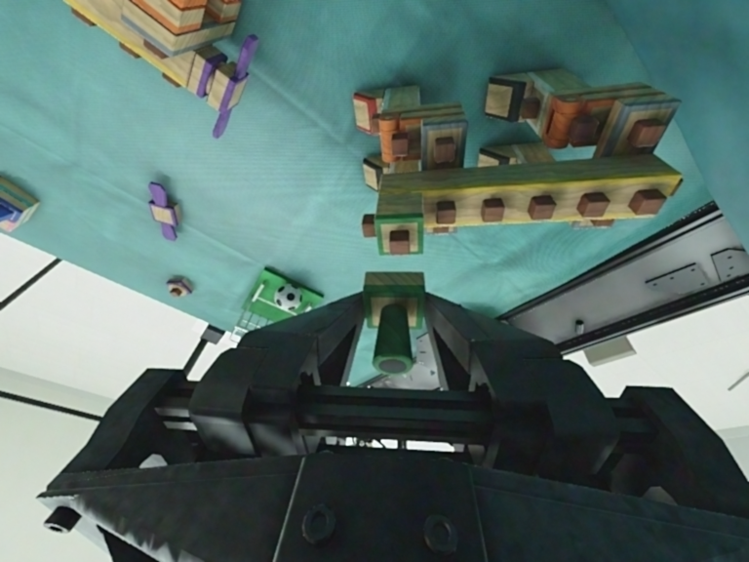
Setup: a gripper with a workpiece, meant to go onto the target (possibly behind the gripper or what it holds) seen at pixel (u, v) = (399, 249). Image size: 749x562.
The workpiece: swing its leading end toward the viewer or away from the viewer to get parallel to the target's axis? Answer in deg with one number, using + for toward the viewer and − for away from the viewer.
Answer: 1
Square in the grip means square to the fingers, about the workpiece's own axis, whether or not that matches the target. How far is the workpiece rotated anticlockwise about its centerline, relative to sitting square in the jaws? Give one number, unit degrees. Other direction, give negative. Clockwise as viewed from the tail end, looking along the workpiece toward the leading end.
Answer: 0
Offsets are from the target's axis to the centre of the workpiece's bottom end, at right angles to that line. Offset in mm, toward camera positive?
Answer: -1.9 mm
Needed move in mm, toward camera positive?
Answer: 1.9 mm
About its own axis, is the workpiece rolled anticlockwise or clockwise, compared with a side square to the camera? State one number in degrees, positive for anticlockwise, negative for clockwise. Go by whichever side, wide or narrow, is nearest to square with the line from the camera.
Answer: 2
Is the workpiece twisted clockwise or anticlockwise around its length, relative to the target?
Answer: Clockwise
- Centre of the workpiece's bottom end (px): (394, 290)
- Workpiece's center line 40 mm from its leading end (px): (392, 352)
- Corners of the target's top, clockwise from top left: (388, 241), (409, 240), (409, 256), (390, 256)
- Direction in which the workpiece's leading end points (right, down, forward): [0.07, -0.71, 0.71]
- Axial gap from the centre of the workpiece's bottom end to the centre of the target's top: 34.4 mm
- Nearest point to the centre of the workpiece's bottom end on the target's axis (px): (397, 288)
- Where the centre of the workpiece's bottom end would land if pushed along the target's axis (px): (396, 251)
